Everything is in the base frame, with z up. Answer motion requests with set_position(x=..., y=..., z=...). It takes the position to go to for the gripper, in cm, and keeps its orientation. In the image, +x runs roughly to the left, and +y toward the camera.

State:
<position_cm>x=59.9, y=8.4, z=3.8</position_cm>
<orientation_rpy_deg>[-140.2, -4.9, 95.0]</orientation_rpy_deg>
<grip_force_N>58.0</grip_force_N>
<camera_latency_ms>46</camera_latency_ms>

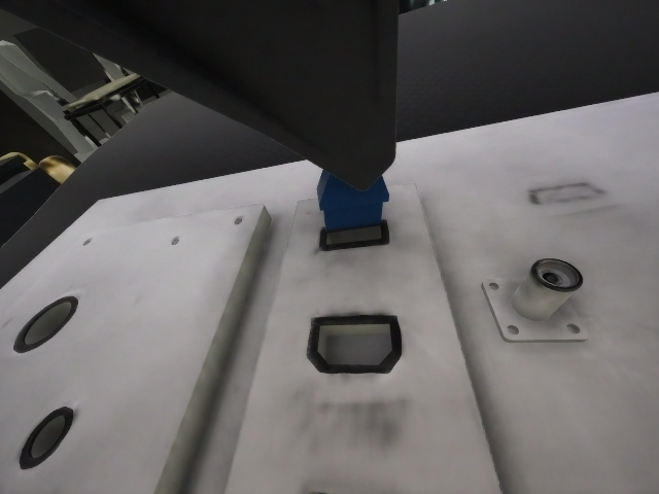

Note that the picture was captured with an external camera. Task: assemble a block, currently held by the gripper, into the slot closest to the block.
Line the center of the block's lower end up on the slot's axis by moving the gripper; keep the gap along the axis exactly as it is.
set_position(x=59.9, y=8.5, z=3.8)
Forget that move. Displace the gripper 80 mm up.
set_position(x=59.9, y=8.4, z=11.8)
